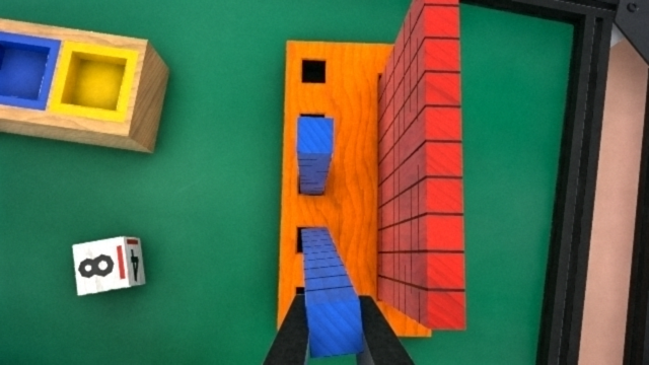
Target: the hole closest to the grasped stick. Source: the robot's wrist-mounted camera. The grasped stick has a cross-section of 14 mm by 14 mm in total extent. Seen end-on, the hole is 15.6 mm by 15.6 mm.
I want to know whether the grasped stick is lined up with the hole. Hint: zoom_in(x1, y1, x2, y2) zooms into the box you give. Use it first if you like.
zoom_in(260, 210, 370, 320)
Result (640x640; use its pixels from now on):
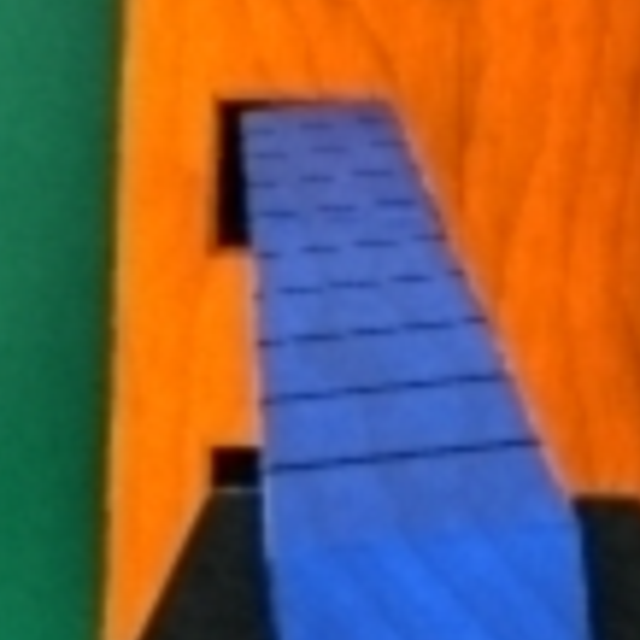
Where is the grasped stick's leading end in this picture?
[323, 177]
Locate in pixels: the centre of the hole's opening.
[290, 174]
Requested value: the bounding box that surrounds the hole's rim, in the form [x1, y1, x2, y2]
[211, 94, 369, 254]
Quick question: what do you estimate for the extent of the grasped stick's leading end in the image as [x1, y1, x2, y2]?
[242, 96, 404, 258]
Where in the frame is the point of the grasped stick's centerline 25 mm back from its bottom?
[333, 225]
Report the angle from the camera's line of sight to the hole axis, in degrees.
1.7
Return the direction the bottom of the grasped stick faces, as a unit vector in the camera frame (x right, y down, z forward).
[-0.06, -0.04, 1.00]
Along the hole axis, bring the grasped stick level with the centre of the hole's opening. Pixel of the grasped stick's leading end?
[318, 186]
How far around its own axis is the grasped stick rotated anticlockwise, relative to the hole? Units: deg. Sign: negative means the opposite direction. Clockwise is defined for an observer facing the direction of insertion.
6.8
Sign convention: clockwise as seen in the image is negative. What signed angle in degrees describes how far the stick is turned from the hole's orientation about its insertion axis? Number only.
6.8
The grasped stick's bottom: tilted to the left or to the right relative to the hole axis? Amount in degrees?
1.2 degrees left
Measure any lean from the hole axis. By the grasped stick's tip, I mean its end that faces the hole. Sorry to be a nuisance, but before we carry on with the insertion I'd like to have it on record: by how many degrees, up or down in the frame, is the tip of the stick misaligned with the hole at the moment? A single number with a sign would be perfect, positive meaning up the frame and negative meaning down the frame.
+11.0°
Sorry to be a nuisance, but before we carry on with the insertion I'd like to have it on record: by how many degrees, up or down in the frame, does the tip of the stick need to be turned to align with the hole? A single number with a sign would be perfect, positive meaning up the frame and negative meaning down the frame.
-11.0°
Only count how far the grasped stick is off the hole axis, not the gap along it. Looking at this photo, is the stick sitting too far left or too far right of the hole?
It's sitting too far right.
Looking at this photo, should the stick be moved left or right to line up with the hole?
It should be moved left.
